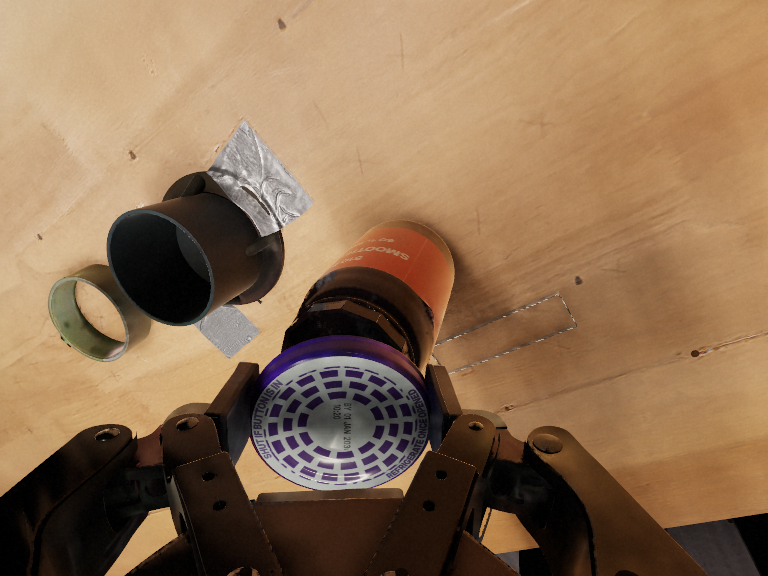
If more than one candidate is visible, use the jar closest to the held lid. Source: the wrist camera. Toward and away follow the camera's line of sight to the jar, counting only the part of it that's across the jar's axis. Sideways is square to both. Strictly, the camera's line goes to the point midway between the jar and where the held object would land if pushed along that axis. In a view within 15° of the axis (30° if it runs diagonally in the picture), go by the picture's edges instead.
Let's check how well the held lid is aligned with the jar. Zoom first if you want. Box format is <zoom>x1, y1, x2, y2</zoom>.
<zoom>250, 250, 570, 570</zoom>
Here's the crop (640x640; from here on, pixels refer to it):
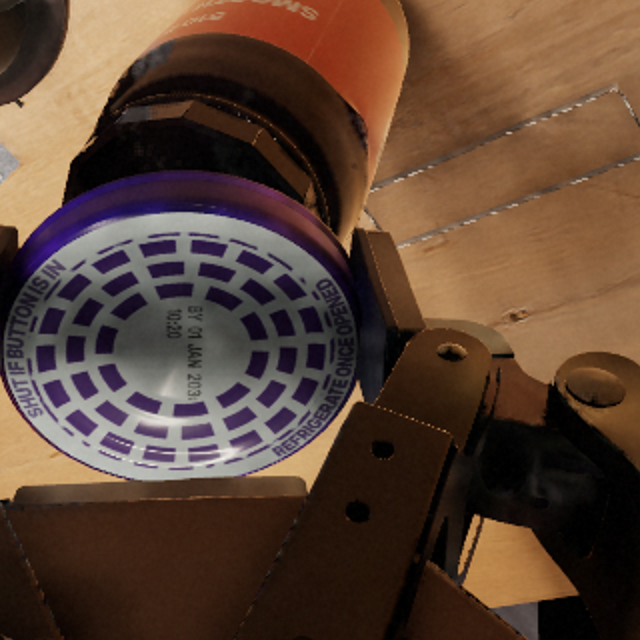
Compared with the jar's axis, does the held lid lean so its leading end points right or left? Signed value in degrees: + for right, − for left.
-17
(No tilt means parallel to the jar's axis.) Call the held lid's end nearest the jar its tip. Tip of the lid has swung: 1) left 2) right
1
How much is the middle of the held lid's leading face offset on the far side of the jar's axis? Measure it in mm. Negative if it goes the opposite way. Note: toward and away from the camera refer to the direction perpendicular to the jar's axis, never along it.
-7
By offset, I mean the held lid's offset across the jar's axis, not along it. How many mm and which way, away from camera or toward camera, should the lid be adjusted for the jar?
7 mm away from the camera.
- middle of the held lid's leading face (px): (184, 322)
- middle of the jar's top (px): (184, 238)
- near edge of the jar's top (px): (240, 136)
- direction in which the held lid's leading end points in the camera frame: [-0.06, -0.43, 0.90]
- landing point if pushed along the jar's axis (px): (230, 234)
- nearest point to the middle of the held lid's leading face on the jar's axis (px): (132, 325)
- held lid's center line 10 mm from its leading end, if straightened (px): (165, 358)
